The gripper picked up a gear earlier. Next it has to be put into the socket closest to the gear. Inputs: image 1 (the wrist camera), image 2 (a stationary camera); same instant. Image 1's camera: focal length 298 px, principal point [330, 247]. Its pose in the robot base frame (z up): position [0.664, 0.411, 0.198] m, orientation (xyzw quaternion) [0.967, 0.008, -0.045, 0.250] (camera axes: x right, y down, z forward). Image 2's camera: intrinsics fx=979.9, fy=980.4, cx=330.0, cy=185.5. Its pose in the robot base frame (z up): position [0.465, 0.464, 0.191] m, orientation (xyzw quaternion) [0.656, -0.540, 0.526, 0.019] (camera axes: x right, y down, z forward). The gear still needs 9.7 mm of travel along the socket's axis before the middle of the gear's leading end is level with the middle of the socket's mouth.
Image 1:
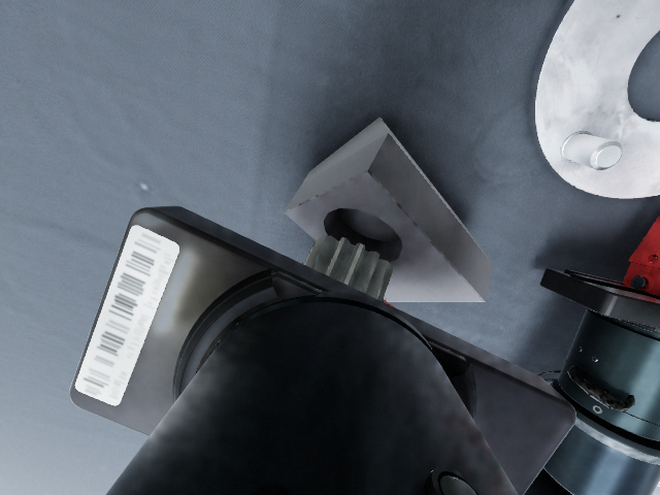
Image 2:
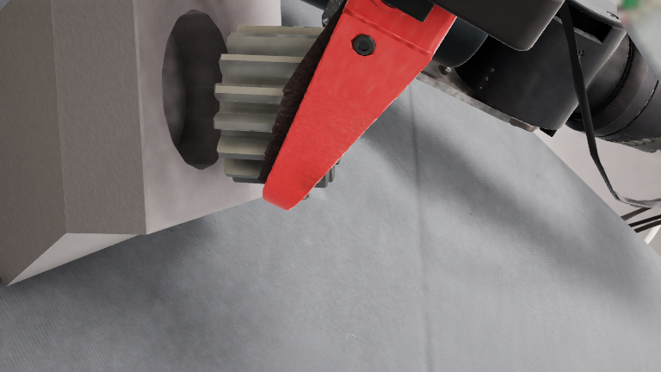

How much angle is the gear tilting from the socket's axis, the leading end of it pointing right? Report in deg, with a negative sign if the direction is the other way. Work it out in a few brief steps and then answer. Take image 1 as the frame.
Leading end at [352, 257]
10 mm back along its center line: [345, 274]
If it were straight, that would be at [344, 273]
The difference has a component of 1.1 px right
At about 2.02 px/mm, that's 1.1 / 2.02 = 0.5 mm
Its rear end leans asin(0.5 / 10) = 3° that way, so its leading end points left
Answer: -3

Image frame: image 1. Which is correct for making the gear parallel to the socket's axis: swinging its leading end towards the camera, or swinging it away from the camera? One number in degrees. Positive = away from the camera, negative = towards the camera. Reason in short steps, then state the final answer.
If it were straight, the gear would be seen about 62° from end-on
It's seen about 70° from end-on
Its rear end leans 70 - 62 = 8° away from the camera, so its leading end points towards the camera
Answer: 8

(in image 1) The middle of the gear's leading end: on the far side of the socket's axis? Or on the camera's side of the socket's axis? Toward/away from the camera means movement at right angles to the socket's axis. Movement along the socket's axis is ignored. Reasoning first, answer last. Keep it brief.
Image 1: leading end at [352, 257], socket at [361, 237]
Image 2: leading end at [238, 103], socket at [200, 90]
Let g be the gap along the axis, d the offset away from image 1's camera, and s the offset to the right in image 1
s ≈ 0.3 mm
In image 1 it looks 10.9 mm out along the axis: 0.85 g + 0.53 d = 10.9
In image 2 it looks 4.1 mm across the axis (down is positive): 0.84 d - 0.55 s = 4.1
Solving: g = 9.7 mm, d = 5.1 mm
Answer: Far side
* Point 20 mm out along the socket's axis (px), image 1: [346, 269]
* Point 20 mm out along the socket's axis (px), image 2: [268, 87]
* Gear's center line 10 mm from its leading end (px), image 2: [274, 105]
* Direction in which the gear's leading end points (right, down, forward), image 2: [-0.98, -0.06, 0.21]
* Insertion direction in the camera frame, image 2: [-0.95, 0.00, 0.33]
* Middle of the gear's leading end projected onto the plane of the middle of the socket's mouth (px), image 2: [206, 104]
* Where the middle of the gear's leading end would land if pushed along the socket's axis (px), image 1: [359, 242]

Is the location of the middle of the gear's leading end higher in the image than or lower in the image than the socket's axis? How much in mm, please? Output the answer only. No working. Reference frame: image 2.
Lower, 4.0 mm

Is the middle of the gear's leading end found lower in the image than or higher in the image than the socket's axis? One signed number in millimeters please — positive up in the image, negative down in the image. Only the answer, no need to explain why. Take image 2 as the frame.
-4.0
